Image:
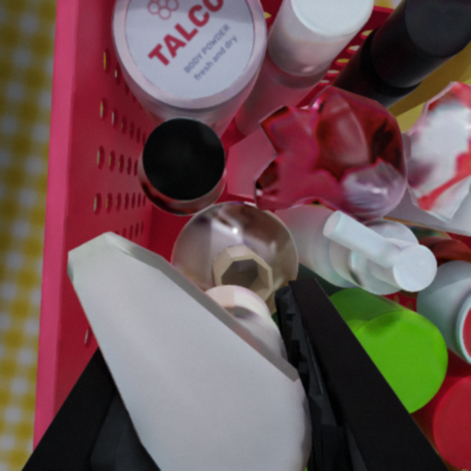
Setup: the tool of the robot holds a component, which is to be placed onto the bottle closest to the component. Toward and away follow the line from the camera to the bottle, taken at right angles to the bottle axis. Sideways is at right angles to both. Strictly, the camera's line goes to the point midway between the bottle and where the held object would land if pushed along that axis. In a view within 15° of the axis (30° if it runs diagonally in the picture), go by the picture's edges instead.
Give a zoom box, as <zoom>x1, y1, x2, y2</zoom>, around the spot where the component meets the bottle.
<zoom>80, 180, 360, 460</zoom>
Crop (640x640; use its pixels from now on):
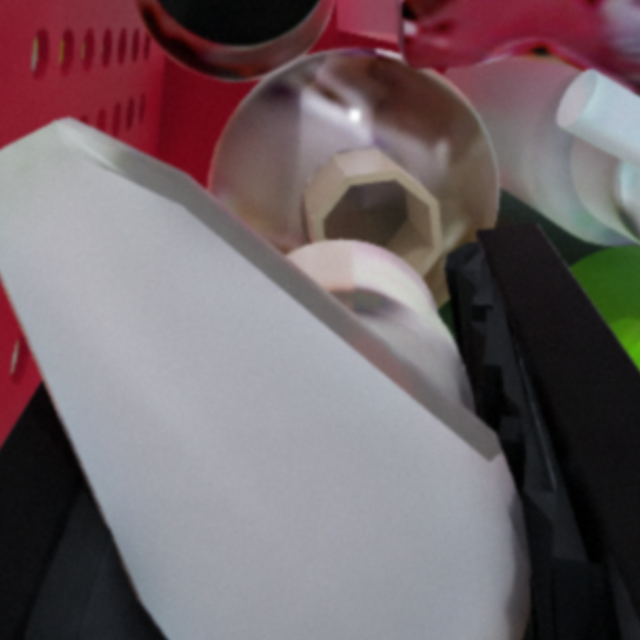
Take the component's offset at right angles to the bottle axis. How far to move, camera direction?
1.9 mm toward the camera.
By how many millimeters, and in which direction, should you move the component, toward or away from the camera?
1.9 mm toward the camera
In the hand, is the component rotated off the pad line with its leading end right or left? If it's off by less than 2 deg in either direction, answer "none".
none
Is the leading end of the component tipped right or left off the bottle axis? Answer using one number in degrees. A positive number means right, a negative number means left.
+5
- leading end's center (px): (340,338)
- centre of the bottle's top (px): (378,234)
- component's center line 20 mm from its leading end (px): (343,415)
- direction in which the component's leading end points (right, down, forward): [-0.03, -0.13, 0.99]
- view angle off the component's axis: 21 deg
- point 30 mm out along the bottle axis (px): (416,296)
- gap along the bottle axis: 27.2 mm
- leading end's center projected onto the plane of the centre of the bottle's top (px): (321,273)
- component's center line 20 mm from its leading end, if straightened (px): (361,411)
